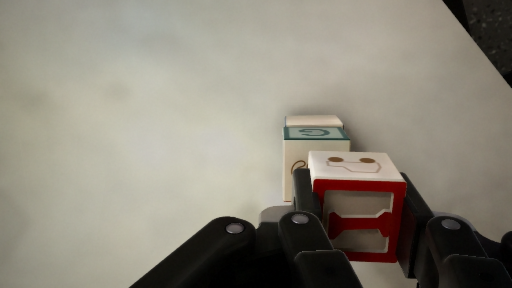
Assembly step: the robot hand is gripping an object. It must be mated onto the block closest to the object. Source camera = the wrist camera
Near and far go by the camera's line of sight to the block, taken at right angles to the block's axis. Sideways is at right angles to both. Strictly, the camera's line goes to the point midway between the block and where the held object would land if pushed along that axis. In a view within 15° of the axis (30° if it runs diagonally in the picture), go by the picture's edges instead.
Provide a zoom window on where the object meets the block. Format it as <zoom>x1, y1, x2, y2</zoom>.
<zoom>240, 90, 420, 270</zoom>
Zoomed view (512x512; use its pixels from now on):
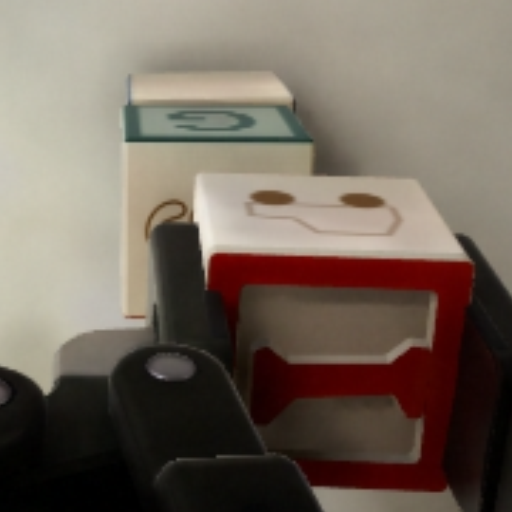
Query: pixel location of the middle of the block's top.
(217, 231)
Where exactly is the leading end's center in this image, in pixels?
(298, 275)
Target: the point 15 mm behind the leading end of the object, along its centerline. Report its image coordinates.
(313, 321)
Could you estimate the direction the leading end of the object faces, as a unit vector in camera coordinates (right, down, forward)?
[0.06, -0.30, 0.95]
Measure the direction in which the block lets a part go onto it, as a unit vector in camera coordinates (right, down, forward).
[0.05, -0.23, 0.97]
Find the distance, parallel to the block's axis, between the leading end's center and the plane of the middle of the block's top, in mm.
25.0 mm
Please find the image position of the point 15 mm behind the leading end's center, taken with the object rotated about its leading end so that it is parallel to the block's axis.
(315, 313)
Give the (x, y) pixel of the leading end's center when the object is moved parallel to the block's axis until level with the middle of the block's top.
(276, 225)
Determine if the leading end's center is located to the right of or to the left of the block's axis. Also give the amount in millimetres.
9.0 mm right
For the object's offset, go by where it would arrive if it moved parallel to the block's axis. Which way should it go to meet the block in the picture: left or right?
Left
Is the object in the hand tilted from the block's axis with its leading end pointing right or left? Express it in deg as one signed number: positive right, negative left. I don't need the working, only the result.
2.1
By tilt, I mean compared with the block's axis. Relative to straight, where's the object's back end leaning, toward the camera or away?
It's leaning away from the camera.
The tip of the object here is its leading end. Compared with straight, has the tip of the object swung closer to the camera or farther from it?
closer
